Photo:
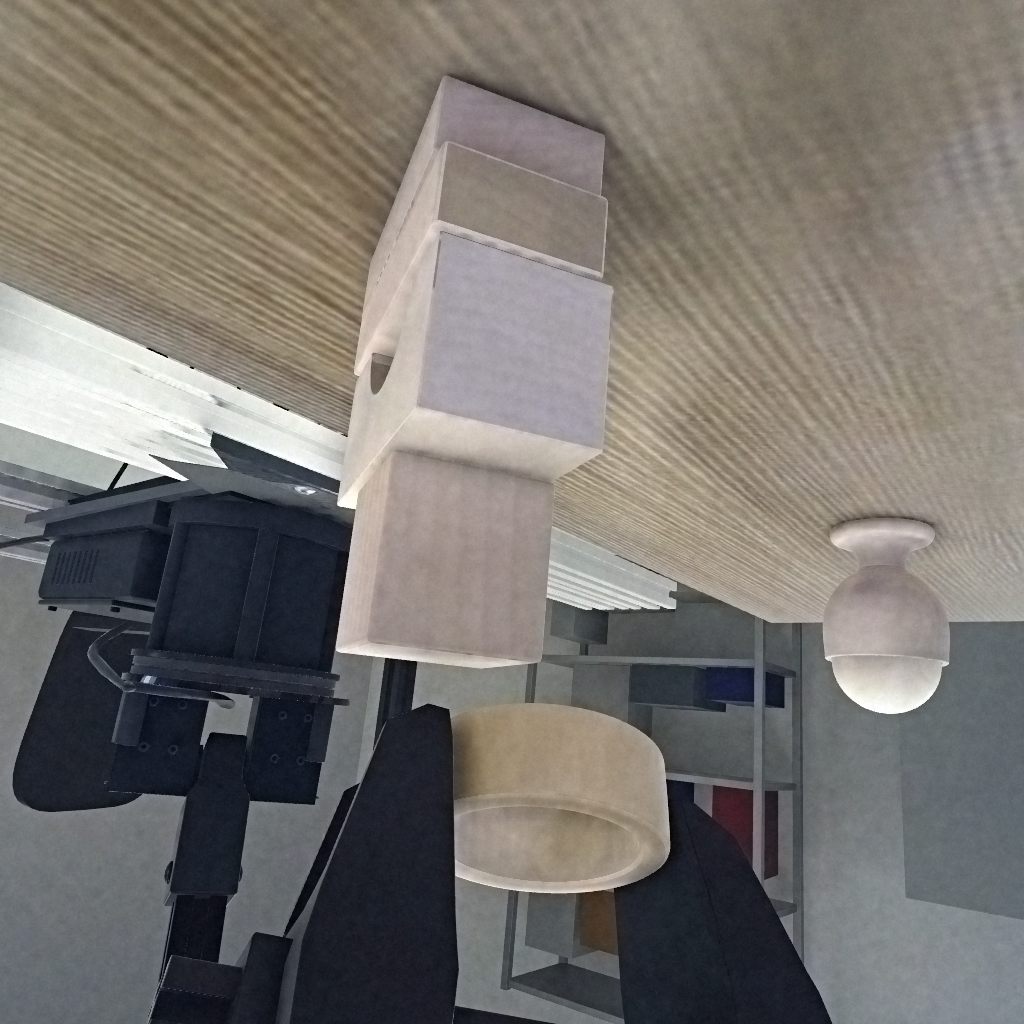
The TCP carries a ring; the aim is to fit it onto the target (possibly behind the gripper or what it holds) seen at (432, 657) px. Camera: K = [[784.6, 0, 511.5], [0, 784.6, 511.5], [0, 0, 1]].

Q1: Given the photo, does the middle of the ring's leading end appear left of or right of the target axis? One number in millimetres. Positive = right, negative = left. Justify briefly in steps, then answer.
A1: Leading end at x=541, y=764, target at x=432, y=657
Gap along the axis ≈ 15.7 mm
Pushed straight on, it lands at x=548, y=671
Its miss has a component of 116.8 px right
Scale that way ≈ 5.75 px/mm
Offset = 116.8 / 5.75 = 20.3 mm
Final answer: 20.3
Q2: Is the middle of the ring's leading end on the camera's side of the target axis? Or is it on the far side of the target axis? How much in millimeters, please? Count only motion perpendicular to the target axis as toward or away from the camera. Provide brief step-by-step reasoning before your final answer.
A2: Leading end at x=541, y=764, target at x=432, y=657
Gap along the axis ≈ 15.7 mm
Pushed straight on, it lands at x=548, y=671
Its miss has a component of 2.4 px away from the camera
Scale that way ≈ 0.43 px/mm
Offset = 2.4 / 0.43 = 5.6 mm
Final answer: Far side, 5.6 mm
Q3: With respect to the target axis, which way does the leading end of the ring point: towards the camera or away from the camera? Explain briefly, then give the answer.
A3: If it were straight, the ring would be seen about 92° from end-on
It's seen about 64° from end-on
Its rear end leans 92 - 64 = 28° towards the camera, so its leading end points away from the camera
Final answer: Away
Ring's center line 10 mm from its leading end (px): x=539, y=821
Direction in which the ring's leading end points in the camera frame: [0.07, -0.72, 0.69]
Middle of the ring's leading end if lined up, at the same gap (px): x=421, y=754
